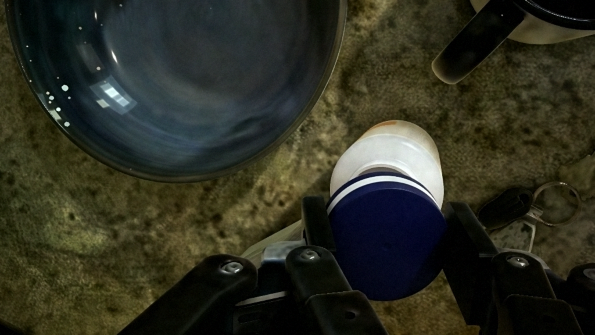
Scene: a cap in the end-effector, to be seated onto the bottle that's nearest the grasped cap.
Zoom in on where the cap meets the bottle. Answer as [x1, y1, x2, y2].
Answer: [270, 100, 480, 310]
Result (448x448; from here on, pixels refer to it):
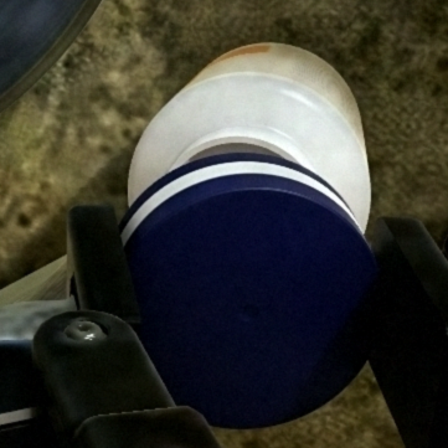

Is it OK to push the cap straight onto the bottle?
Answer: No. Tilt the cap's back end 13.5 degrees to the left and 8.5 degrees toward the top of the picture, pivoting on its leading end. Shift the cap 2.9 mm to the left. Then push it straight on.

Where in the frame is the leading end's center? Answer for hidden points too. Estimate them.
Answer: (235, 273)

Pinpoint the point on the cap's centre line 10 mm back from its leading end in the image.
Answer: (245, 302)

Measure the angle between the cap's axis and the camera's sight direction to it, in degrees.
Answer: 26.6 degrees

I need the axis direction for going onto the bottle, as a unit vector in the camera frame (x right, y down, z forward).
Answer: [0.24, -0.17, 0.96]

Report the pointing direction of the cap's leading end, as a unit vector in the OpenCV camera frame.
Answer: [0.00, -0.32, 0.95]

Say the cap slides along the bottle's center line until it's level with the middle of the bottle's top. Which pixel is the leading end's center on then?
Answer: (253, 214)

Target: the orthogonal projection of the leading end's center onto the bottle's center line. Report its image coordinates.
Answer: (216, 278)

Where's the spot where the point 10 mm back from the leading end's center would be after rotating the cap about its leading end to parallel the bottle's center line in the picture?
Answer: (229, 292)
